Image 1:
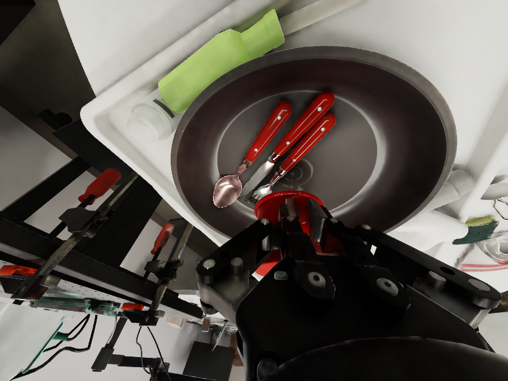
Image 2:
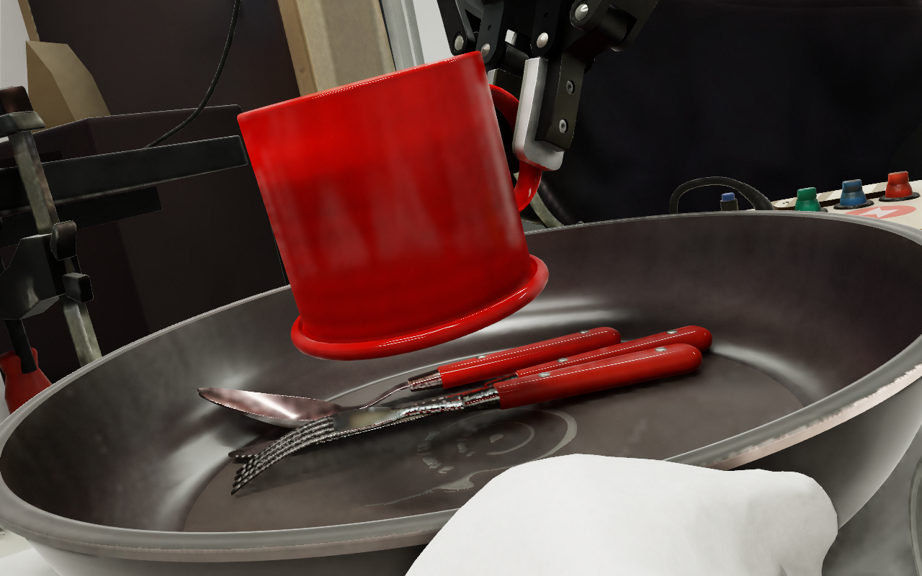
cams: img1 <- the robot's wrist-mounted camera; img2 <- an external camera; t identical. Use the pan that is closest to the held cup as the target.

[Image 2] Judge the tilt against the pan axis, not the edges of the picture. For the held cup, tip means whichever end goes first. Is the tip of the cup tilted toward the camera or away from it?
away

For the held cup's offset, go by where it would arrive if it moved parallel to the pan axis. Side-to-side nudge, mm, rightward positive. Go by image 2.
13 mm

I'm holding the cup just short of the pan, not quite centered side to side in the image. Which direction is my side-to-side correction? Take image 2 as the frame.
Rightward.

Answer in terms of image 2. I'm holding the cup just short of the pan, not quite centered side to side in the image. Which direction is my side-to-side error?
Leftward.

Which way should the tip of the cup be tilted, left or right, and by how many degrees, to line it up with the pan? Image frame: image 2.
Left, 4 degrees

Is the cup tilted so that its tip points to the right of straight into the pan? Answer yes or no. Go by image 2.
yes

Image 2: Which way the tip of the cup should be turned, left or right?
It should be turned to the left.

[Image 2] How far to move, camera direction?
6 mm away from the camera.

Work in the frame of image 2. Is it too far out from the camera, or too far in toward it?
Too far in toward the camera, 6 mm.

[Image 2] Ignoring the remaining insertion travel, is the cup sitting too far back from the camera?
No.
